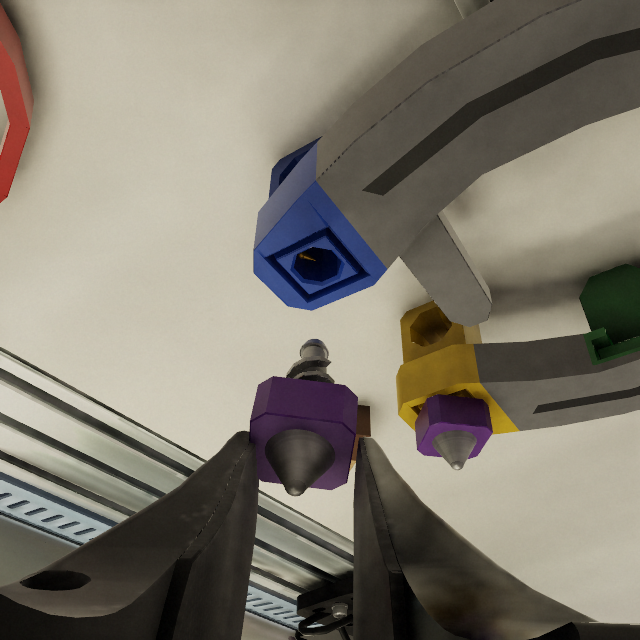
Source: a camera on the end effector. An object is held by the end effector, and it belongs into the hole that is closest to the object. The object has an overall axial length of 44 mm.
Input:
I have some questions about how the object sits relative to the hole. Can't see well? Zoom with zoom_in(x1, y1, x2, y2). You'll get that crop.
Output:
zoom_in(200, 200, 490, 490)
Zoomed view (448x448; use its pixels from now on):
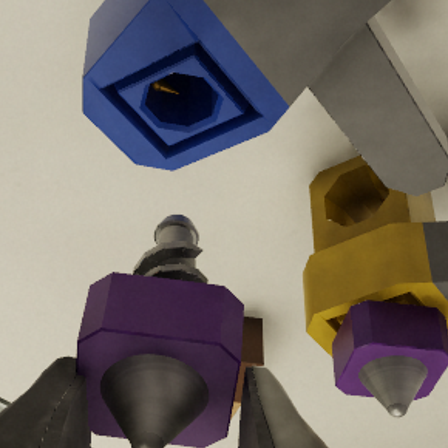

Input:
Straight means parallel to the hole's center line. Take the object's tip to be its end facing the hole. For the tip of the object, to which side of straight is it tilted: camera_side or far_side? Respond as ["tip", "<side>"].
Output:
["tip", "far_side"]

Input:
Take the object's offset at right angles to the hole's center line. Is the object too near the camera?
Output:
No

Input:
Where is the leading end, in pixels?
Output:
(177, 226)

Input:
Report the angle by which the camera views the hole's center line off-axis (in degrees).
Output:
44

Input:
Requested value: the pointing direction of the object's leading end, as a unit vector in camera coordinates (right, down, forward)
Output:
[0.08, -0.61, 0.79]

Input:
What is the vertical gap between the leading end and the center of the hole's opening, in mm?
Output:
24.5

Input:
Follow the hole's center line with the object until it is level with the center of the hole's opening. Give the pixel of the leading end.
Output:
(181, 116)
